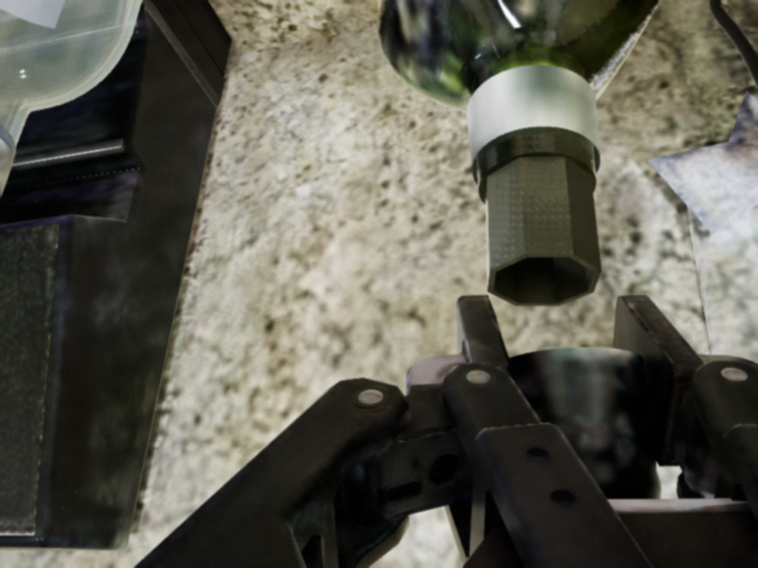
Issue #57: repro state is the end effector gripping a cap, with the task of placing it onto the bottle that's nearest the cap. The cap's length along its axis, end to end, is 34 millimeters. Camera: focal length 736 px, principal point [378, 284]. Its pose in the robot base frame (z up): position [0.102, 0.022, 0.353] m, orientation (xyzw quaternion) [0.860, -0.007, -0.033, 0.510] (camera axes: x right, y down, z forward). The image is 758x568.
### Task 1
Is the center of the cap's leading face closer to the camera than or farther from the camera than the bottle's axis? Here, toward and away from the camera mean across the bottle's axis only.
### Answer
farther
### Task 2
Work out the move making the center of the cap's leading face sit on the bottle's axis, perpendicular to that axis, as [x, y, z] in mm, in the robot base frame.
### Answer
[-3.9, 0.8, 0.0]
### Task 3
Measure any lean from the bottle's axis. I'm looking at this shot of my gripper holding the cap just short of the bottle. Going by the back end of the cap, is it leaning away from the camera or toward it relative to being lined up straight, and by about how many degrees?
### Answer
Away from the camera, 9°
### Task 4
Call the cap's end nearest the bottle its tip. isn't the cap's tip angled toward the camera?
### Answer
yes
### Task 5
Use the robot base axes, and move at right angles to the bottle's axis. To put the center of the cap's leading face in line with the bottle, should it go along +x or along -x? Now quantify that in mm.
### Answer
3.9 mm -x
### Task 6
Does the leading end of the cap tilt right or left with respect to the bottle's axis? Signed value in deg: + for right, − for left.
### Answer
-1
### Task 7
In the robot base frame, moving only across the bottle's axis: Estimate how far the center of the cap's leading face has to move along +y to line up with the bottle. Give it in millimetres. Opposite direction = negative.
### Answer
0.8
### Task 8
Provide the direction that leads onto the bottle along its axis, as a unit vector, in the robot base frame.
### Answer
[0.00, 0.00, -1.00]
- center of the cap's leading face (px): [566, 366]
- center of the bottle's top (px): [542, 281]
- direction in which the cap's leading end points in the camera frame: [-0.01, -0.94, 0.35]
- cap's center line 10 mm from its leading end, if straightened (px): [569, 412]
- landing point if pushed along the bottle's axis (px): [559, 283]
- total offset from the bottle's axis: 4.0 mm
